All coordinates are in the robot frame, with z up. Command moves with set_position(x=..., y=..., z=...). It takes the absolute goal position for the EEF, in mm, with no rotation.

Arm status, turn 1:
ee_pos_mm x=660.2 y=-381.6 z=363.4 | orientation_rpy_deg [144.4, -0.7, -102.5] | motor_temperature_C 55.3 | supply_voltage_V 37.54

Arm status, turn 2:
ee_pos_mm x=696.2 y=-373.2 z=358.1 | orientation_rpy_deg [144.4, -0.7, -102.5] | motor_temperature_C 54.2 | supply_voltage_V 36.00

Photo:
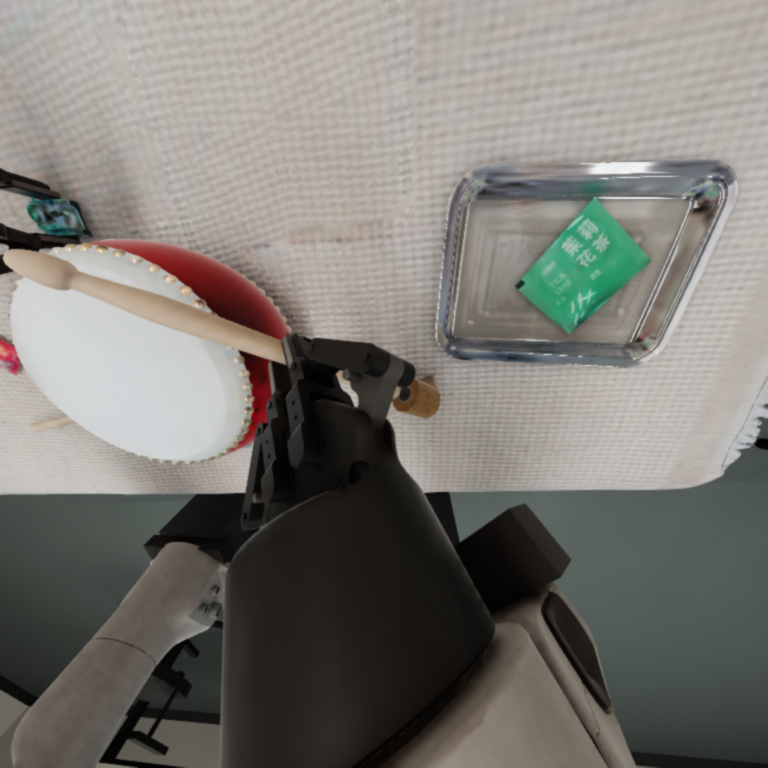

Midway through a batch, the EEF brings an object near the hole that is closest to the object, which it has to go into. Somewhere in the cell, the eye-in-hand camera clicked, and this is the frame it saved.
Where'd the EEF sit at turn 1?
x=660.2 y=-381.6 z=363.4
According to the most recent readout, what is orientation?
[144.4, -0.7, -102.5]
